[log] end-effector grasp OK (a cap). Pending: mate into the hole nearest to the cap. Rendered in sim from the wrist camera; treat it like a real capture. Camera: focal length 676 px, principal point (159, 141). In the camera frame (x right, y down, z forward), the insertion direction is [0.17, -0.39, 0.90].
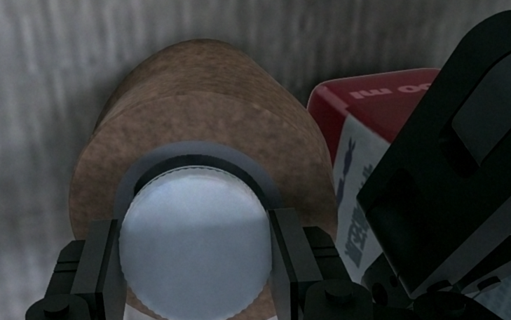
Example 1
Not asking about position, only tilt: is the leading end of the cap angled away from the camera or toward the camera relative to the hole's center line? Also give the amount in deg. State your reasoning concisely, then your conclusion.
If it were straight, the cap would be seen about 32° from end-on
It's seen about 15° from end-on
Its back end leans 32 - 15 = 17° toward the camera, so its leading end points away from the camera
Answer: 17 degrees away

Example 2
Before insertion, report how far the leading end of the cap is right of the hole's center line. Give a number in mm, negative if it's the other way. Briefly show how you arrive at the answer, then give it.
Leading end at (196, 237), hole at (198, 220)
Gap along the axis ≈ 9.0 mm
Pushed straight in, it lands at (200, 220)
Its miss has a component of 1.9 px right
Scale that way ≈ 3.67 px/mm
Offset = 1.9 / 3.67 = 0.5 mm
Answer: 0.5

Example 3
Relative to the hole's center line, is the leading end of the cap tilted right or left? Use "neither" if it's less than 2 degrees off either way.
left

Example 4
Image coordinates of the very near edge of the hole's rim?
(214, 156)

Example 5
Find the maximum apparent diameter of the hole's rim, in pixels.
145

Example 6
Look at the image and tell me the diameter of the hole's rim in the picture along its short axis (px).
126

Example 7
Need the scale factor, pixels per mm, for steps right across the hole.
3.7

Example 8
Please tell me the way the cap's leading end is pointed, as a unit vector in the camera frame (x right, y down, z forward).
[0.05, -0.12, 0.99]

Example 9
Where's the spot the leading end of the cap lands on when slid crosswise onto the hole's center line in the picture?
(194, 237)

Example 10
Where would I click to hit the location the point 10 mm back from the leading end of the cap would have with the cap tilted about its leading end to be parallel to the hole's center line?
(191, 258)
